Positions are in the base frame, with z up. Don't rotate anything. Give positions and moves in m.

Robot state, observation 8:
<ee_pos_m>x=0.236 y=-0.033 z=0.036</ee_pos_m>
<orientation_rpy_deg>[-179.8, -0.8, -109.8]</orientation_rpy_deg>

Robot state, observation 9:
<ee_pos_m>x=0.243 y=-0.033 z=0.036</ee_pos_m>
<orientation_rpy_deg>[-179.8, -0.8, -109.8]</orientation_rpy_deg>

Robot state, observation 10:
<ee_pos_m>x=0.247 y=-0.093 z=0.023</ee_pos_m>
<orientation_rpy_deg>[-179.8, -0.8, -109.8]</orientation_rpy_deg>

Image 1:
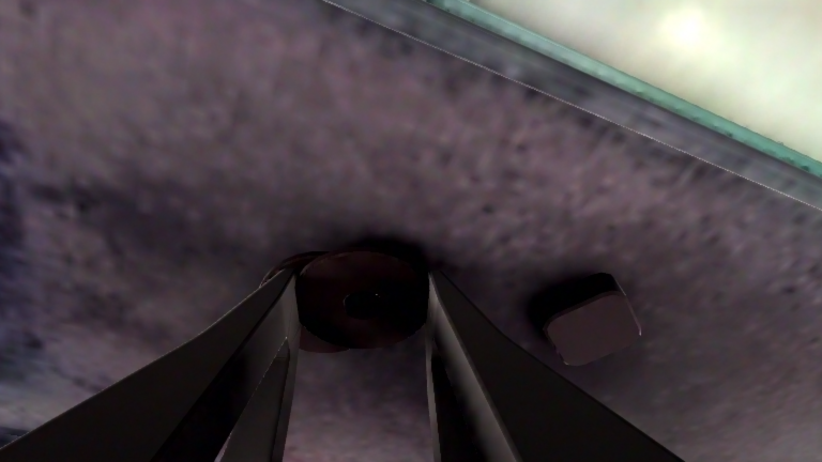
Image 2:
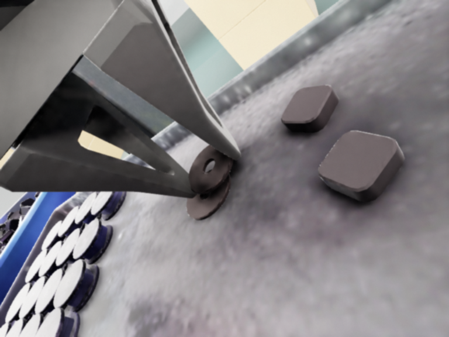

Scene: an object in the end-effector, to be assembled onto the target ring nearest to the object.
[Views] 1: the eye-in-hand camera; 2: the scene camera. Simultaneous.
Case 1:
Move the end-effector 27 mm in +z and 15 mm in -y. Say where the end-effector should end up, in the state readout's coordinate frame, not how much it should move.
x=0.247 y=-0.108 z=0.050
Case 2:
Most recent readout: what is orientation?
[-179.8, -0.8, -109.8]
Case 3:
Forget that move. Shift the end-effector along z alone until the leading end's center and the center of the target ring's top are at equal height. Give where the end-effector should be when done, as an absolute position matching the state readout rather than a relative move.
x=0.247 y=-0.093 z=0.019
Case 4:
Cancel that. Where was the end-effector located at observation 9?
x=0.243 y=-0.033 z=0.036
